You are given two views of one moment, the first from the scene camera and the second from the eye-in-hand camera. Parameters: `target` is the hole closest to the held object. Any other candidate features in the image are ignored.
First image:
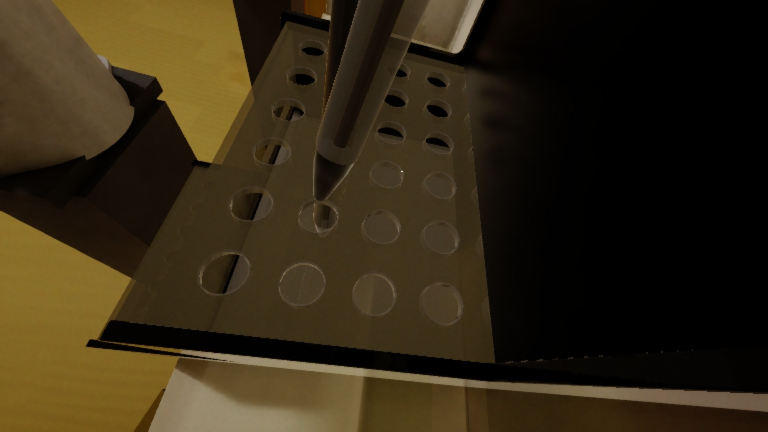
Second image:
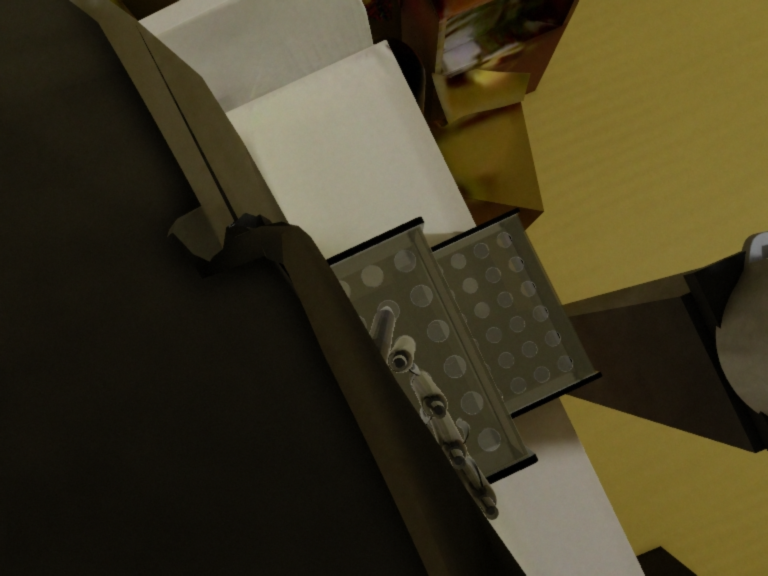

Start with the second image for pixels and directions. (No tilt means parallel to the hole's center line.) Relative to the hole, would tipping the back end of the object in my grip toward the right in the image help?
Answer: Yes
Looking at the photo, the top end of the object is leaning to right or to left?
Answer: left
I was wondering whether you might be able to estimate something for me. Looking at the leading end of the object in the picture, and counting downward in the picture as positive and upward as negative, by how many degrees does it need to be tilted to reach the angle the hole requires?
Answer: +22°
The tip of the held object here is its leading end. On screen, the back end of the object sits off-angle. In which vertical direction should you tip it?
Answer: Up
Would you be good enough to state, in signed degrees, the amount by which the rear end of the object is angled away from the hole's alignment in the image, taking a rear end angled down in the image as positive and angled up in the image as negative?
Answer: +22°
